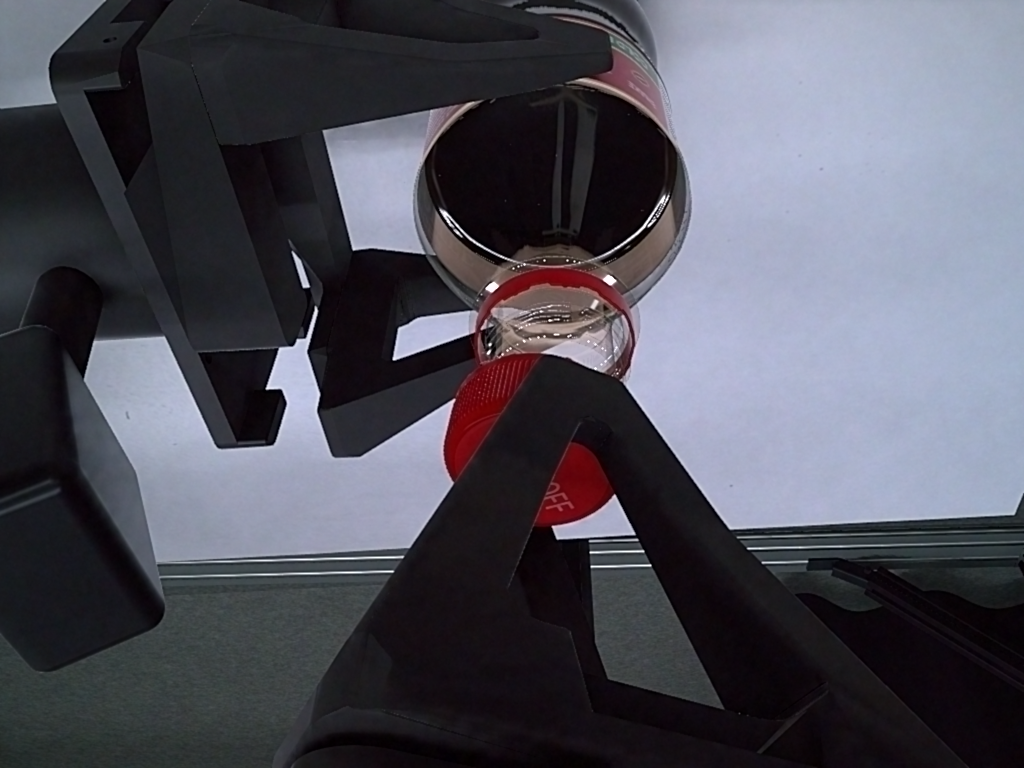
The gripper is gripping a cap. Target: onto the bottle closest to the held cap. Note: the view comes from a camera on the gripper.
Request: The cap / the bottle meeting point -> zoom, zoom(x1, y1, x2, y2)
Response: zoom(390, 220, 710, 540)
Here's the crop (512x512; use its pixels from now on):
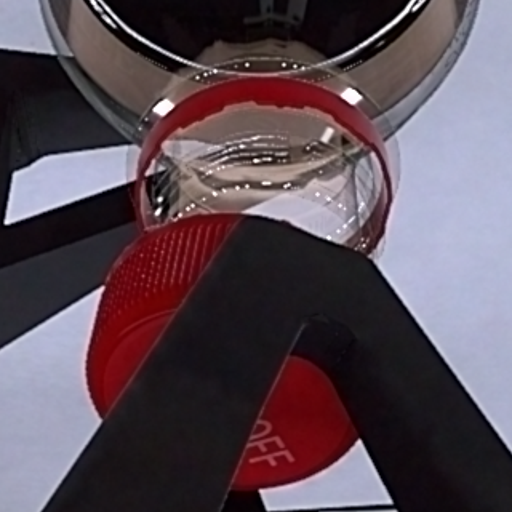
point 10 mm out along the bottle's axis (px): (266, 334)
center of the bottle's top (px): (265, 270)
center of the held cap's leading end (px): (239, 318)
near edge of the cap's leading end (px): (237, 208)
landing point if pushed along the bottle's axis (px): (239, 274)
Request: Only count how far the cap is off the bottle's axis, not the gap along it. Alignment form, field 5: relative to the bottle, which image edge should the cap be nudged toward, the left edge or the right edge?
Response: Right edge
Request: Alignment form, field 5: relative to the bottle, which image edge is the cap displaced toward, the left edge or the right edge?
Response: Left edge
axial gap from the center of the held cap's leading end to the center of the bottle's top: 7.0 mm
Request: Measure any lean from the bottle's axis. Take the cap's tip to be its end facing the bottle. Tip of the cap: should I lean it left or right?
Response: Left.
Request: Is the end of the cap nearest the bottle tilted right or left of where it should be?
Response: right
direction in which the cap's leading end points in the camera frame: [0.14, -0.64, 0.76]
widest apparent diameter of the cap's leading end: 277 px
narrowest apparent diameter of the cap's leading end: 204 px
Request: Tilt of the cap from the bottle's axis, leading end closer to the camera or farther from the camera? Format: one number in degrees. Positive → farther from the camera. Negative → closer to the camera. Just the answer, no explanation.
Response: 3
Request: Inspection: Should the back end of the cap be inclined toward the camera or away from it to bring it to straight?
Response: The back end should be inclined 3° away from the camera.
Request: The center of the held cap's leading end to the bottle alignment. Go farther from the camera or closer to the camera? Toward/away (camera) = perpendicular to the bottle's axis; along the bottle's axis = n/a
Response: closer
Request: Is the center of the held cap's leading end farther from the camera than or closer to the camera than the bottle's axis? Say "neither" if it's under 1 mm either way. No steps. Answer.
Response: neither
